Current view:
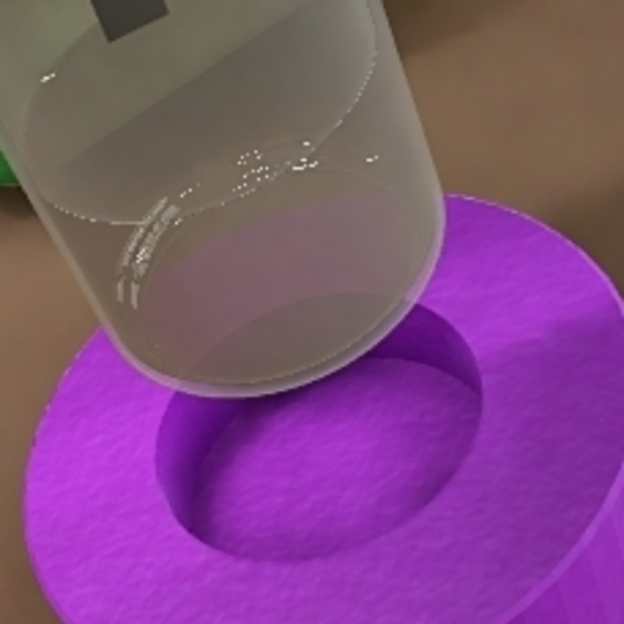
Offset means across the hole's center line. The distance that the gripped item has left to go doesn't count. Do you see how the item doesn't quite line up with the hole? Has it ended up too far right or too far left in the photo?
It's ended up too far right.
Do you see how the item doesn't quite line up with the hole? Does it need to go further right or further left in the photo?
It needs to go further left.
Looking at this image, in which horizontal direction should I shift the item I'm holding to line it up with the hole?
To the left.
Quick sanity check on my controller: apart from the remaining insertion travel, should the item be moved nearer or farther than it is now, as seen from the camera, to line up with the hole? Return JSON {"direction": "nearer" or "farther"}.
{"direction": "nearer"}
